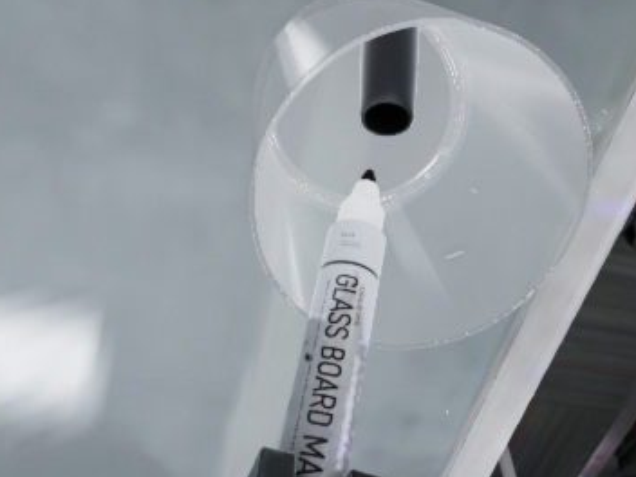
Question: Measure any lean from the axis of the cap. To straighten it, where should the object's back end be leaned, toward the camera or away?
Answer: It should be leaned away from the camera.
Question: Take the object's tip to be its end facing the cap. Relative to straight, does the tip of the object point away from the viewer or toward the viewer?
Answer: away
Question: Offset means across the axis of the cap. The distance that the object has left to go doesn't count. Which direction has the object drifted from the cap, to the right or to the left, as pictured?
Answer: It has drifted to the left.
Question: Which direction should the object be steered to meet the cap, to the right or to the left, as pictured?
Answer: It should be steered to the right.
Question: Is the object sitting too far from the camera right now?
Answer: Yes
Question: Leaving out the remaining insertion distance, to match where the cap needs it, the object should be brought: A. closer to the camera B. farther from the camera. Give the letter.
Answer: A
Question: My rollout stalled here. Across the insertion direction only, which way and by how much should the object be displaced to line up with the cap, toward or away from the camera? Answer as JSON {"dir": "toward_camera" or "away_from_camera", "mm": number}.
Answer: {"dir": "toward_camera", "mm": 2.5}
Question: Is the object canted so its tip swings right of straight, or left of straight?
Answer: Right
